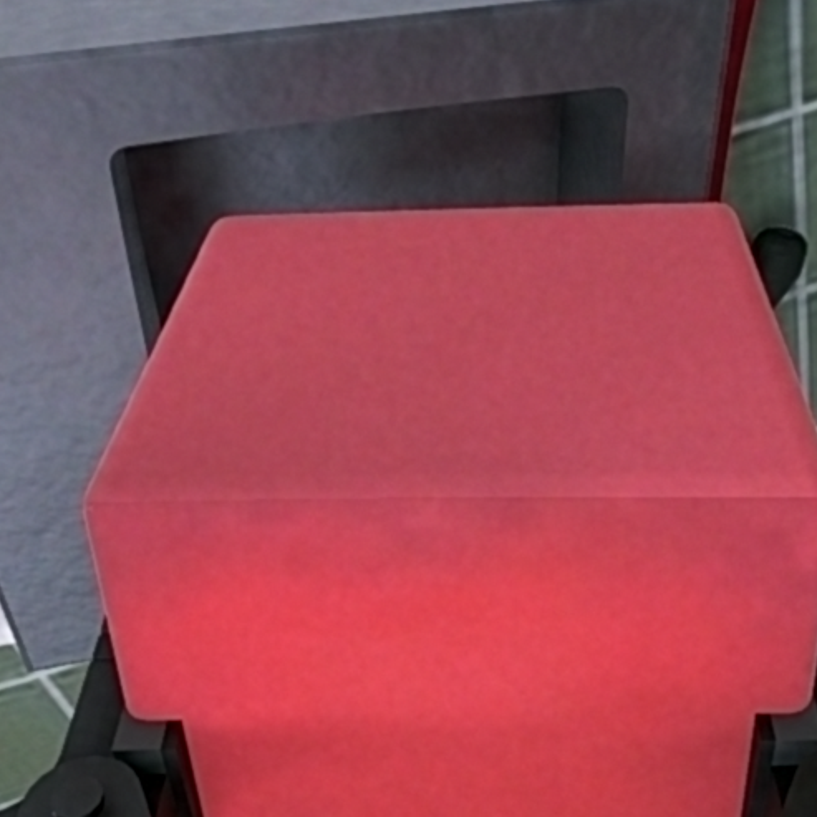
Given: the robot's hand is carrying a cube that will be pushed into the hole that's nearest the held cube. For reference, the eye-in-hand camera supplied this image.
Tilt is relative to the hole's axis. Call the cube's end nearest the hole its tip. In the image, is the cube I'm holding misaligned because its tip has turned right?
Yes
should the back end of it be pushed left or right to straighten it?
right
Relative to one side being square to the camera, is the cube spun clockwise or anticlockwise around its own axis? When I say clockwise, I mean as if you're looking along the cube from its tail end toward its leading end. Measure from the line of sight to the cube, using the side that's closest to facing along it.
Anticlockwise
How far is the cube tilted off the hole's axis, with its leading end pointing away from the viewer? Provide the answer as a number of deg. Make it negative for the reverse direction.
11
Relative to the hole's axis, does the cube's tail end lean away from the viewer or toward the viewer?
Toward
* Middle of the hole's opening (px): (387, 319)
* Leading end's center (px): (472, 413)
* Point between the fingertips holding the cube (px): (471, 579)
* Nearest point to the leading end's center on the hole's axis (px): (417, 423)
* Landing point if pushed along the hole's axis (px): (438, 311)
